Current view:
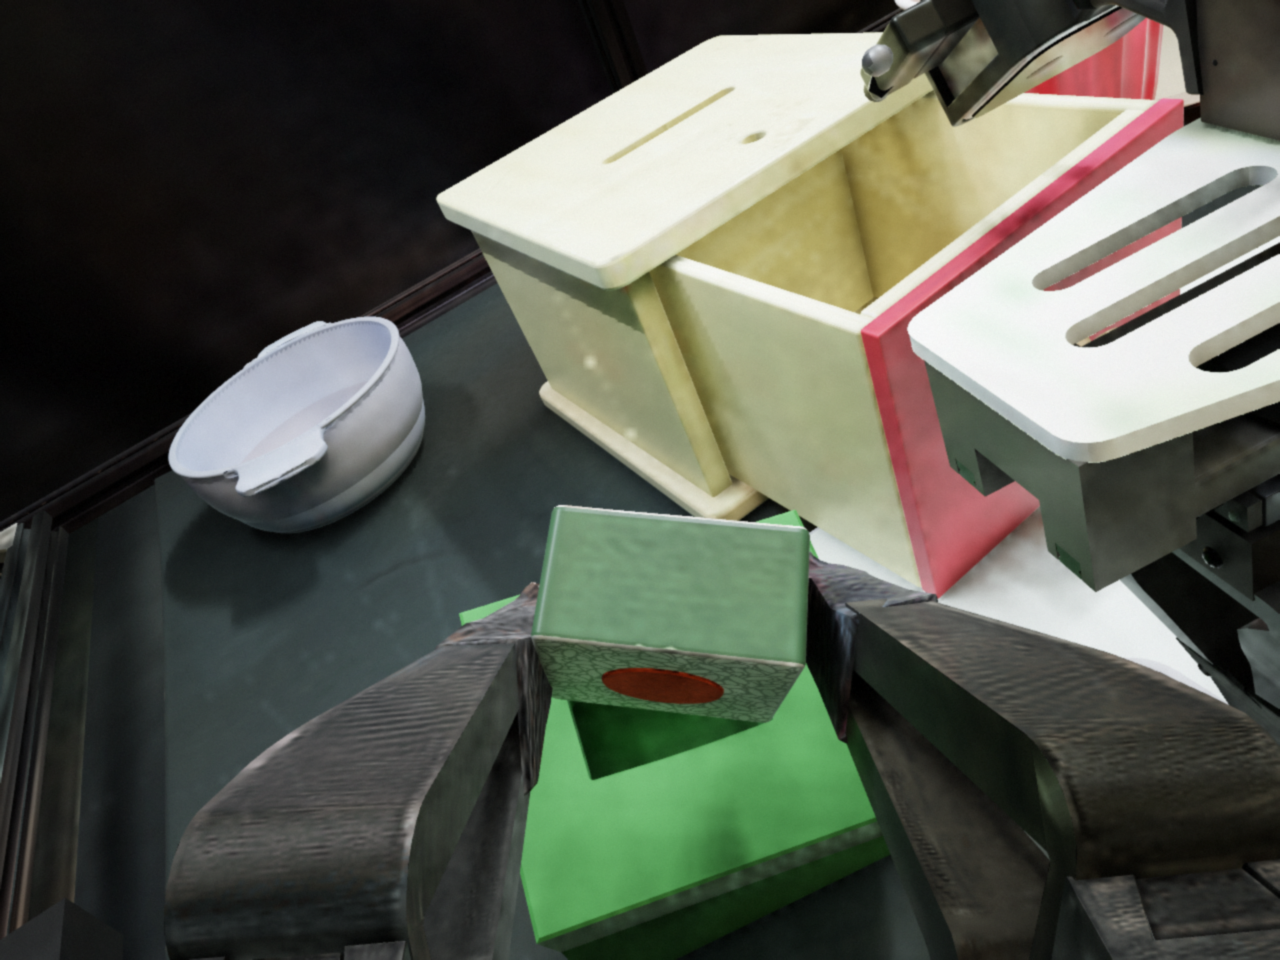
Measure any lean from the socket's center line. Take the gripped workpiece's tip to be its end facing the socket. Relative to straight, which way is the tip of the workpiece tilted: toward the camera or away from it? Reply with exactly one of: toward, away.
away
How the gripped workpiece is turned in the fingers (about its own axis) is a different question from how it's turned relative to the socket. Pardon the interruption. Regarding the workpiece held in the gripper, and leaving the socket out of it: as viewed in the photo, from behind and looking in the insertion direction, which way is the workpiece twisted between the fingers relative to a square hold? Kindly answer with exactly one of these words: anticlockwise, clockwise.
clockwise
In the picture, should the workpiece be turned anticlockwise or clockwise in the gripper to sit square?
anticlockwise
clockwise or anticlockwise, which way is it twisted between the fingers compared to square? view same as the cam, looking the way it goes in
clockwise
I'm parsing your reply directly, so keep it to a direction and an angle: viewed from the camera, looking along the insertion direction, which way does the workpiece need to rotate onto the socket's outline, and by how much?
counterclockwise 24°
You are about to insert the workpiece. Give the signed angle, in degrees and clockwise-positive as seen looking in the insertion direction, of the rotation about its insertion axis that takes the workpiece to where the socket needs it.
-24°
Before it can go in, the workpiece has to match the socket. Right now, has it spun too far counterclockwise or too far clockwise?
clockwise
